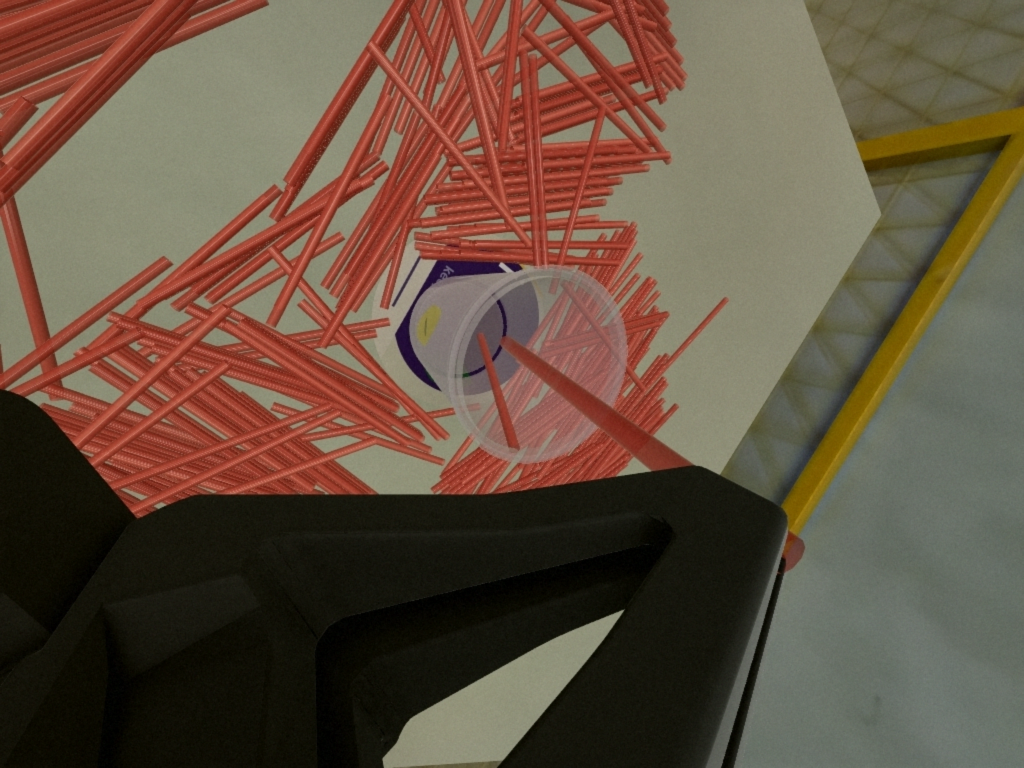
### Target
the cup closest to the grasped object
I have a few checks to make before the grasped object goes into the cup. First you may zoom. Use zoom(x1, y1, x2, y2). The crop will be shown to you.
zoom(220, 20, 720, 520)
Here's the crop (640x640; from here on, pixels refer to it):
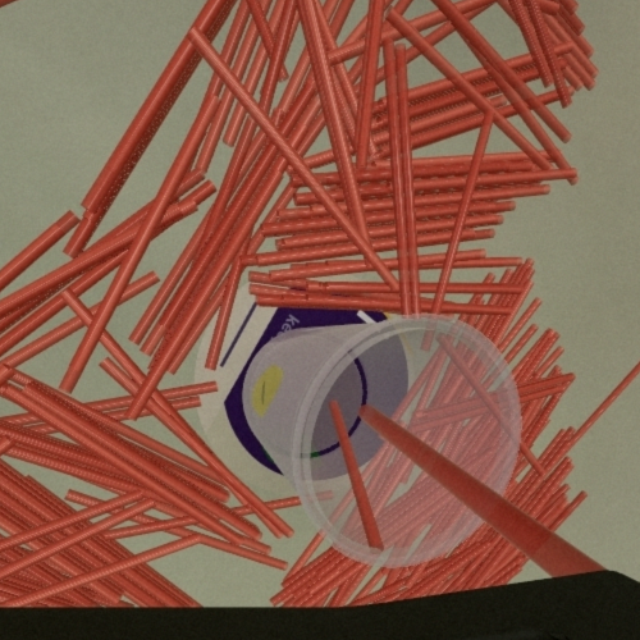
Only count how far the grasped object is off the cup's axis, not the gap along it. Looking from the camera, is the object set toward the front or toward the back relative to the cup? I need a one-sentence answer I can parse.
It is set toward the front.
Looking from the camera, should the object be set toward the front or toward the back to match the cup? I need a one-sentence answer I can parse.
It should be set toward the back.
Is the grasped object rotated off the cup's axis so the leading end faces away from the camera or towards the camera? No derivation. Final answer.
away
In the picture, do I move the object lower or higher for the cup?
Move it lower in the picture.
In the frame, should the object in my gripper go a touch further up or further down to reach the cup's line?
down
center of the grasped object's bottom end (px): [366, 412]
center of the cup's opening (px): [421, 449]
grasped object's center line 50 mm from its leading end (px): [428, 459]
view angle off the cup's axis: 35°
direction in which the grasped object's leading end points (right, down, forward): [-0.30, -0.32, 0.90]
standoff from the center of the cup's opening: 2.6 mm
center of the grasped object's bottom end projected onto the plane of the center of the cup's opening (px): [363, 410]
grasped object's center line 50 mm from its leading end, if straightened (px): [454, 450]
